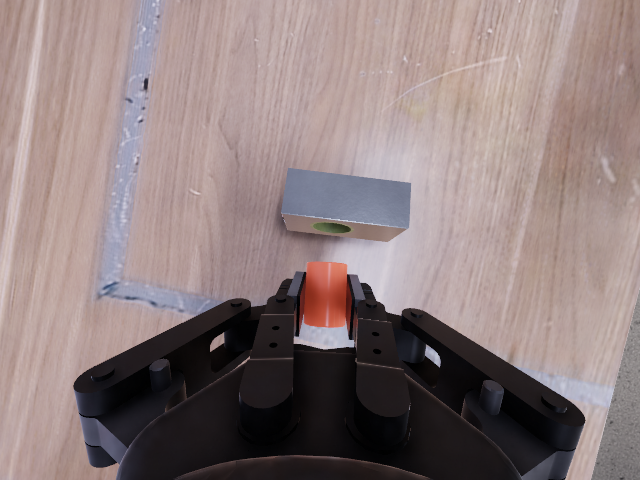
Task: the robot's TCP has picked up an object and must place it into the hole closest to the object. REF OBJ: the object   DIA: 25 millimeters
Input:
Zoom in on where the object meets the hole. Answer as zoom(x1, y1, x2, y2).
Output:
zoom(260, 150, 460, 350)
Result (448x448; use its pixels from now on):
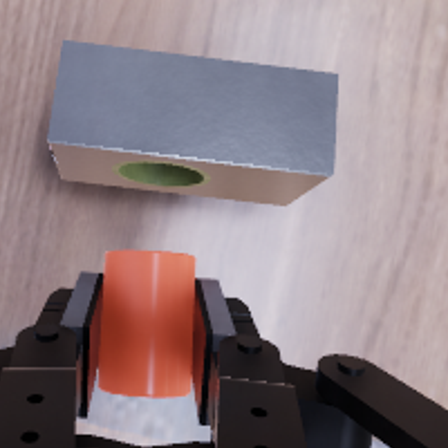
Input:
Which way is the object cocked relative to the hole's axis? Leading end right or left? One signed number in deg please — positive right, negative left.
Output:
-4
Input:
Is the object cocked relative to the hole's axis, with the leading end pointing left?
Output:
Yes
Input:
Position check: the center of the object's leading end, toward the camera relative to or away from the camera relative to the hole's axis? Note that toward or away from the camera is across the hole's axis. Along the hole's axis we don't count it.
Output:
Toward
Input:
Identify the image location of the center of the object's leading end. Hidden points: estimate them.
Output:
[150, 255]
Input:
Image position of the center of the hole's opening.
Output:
[161, 175]
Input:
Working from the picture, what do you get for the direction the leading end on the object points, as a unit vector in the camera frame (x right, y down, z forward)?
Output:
[0.05, -0.98, 0.18]
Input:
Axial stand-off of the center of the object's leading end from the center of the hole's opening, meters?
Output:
0.026 m
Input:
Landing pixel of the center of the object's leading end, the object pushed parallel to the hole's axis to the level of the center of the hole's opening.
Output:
[160, 162]
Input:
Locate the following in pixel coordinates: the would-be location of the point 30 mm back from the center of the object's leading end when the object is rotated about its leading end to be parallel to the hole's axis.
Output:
[138, 367]
